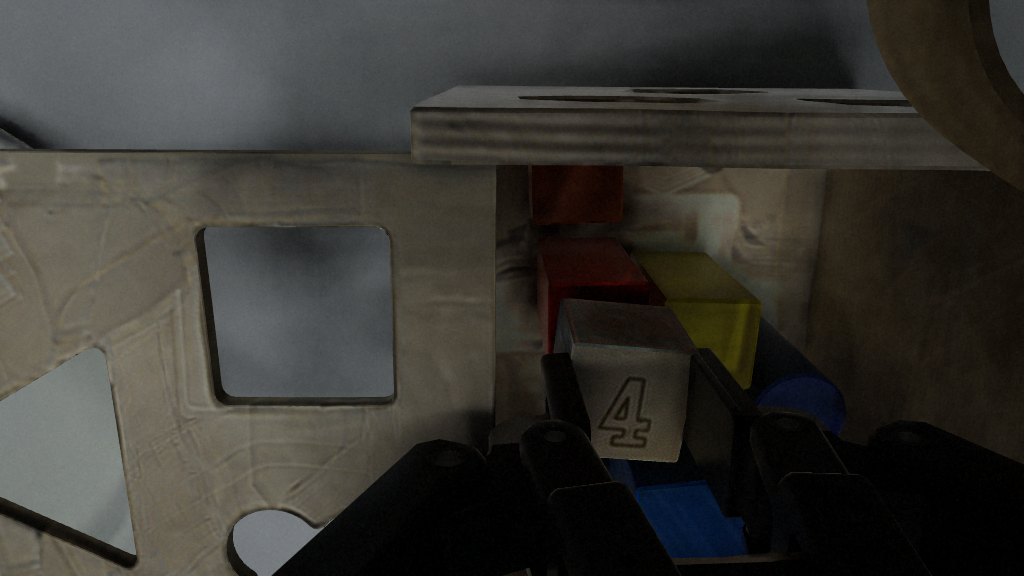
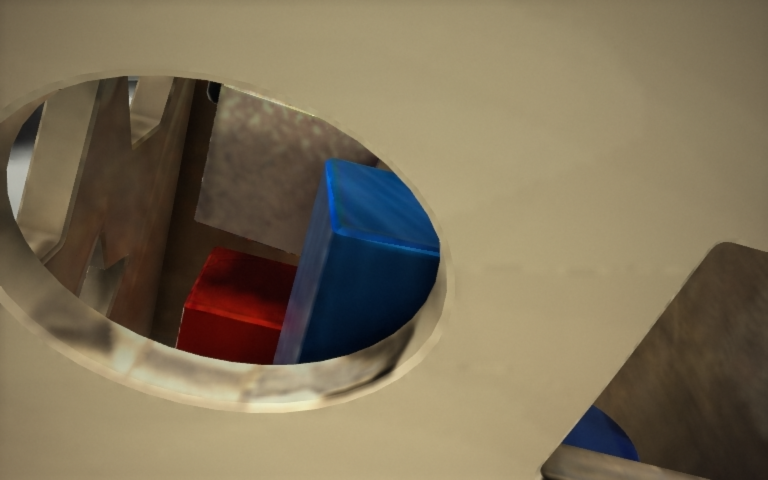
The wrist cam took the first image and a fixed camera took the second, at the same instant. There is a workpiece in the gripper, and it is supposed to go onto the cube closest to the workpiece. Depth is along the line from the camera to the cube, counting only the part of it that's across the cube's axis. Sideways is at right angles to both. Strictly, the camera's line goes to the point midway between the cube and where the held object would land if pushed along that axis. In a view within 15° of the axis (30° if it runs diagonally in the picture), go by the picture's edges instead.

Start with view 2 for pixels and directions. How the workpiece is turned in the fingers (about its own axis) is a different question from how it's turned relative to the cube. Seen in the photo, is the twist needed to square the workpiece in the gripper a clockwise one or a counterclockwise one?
It's a counterclockwise twist.
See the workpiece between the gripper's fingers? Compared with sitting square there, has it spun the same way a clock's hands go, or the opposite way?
It has spun the same way as a clock's hands, by 7.6°.
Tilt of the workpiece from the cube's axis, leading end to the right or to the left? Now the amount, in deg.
Left, 1.1 degrees
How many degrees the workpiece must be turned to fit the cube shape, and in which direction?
6.8° counterclockwise
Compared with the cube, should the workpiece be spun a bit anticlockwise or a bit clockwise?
anticlockwise
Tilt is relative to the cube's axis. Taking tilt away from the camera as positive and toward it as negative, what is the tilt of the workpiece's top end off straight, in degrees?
-3.8°
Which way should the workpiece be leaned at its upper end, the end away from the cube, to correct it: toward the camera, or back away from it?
Back away from it
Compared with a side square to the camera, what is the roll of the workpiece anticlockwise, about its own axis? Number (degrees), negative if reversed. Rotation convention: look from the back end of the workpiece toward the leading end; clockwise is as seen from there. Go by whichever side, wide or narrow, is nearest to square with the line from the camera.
-7.3
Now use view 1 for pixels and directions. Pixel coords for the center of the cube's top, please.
(598, 330)
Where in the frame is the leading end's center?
(607, 352)
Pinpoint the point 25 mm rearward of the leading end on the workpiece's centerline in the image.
(625, 399)
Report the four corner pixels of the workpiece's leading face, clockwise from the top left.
(560, 296), (671, 306), (652, 404), (546, 397)
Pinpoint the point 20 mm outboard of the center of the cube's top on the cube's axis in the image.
(608, 357)
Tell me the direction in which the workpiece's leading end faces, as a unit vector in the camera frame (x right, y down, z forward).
[-0.04, -0.36, 0.93]
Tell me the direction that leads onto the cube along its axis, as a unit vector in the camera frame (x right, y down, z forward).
[-0.02, -0.29, 0.96]
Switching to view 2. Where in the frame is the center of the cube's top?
(266, 287)
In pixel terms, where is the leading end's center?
(285, 217)
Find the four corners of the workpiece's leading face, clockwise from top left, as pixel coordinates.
(239, 171), (363, 213), (341, 272), (191, 223)
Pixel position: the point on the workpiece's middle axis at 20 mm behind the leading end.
(310, 127)
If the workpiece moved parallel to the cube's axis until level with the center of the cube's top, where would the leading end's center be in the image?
(268, 287)
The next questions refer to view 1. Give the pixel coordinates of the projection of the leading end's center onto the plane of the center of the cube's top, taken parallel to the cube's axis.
(599, 330)
